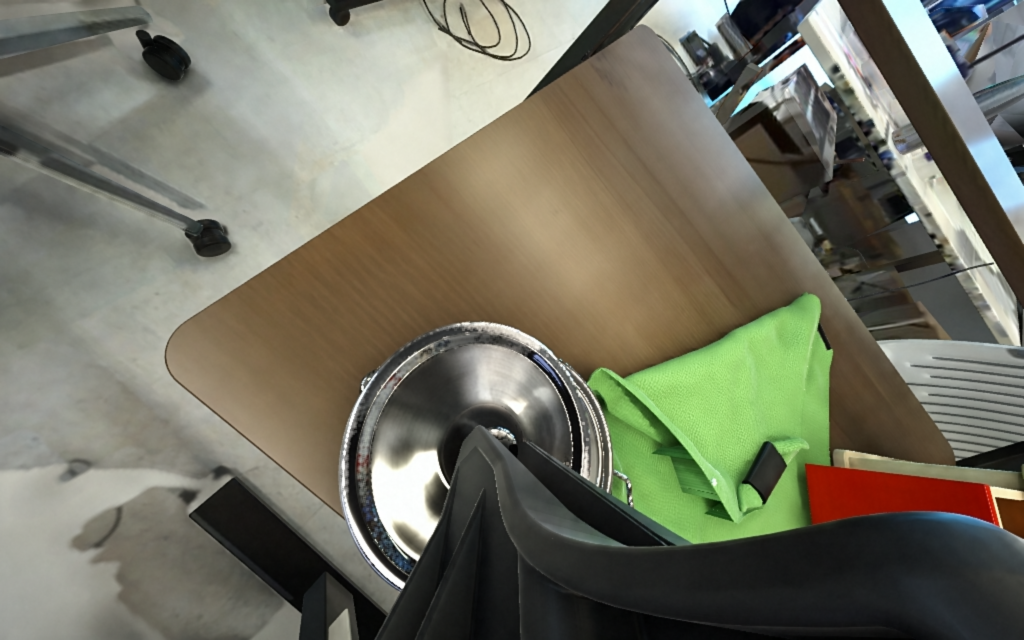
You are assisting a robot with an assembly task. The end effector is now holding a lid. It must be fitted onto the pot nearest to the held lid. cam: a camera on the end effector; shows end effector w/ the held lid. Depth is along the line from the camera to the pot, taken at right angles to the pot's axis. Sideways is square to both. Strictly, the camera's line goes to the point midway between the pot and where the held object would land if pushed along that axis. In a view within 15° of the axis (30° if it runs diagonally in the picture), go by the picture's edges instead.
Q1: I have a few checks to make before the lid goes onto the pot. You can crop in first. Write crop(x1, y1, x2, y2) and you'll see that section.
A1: crop(90, 90, 640, 640)
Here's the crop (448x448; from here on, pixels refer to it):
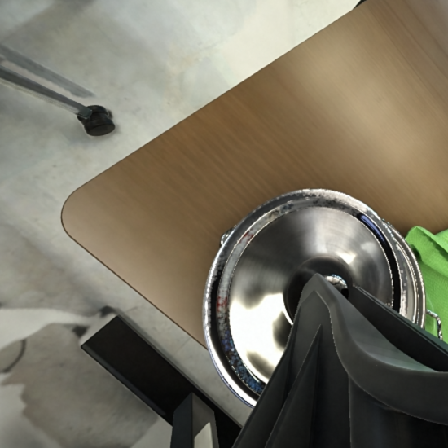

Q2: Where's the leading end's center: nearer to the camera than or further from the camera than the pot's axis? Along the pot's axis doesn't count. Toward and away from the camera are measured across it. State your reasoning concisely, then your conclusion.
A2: Leading end at (320, 292), pot at (353, 303)
Gap along the axis ≈ 10.2 mm
Pushed straight on, it lands at (312, 290)
Its miss has a component of 42.2 px nearer to the camera
Scale that way ≈ 1.78 px/mm
Offset = 42.2 / 1.78 = 23.7 mm
Final answer: nearer
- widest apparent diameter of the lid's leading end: 232 px
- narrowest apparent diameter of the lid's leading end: 199 px
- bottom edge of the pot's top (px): (328, 415)
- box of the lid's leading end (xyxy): [202, 189, 405, 418]
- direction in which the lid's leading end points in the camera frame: [-0.44, 0.21, 0.87]
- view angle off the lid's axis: 23°
